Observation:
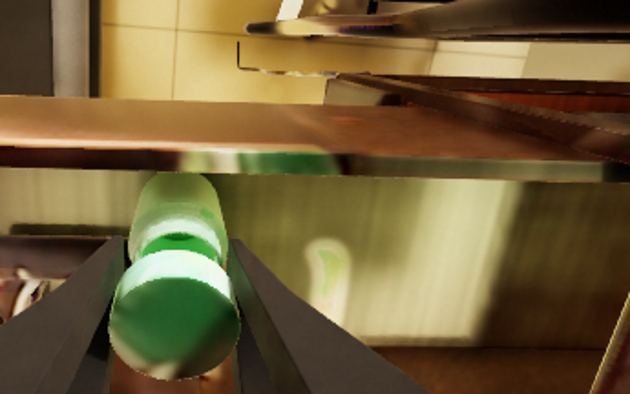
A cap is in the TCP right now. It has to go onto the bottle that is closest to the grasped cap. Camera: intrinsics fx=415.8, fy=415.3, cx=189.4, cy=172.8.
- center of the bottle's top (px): (177, 271)
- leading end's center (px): (175, 300)
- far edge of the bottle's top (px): (176, 310)
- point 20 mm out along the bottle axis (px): (177, 318)
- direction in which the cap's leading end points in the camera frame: [-0.03, -0.36, 0.93]
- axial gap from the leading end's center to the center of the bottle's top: 10.2 mm
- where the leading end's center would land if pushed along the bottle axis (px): (175, 277)
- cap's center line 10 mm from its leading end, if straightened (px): (174, 326)

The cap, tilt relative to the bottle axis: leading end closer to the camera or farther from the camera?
closer

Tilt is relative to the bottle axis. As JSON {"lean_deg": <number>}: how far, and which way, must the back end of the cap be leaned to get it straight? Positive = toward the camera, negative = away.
{"lean_deg": 3}

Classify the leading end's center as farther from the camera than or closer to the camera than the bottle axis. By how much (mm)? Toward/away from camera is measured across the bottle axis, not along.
farther, 2.0 mm
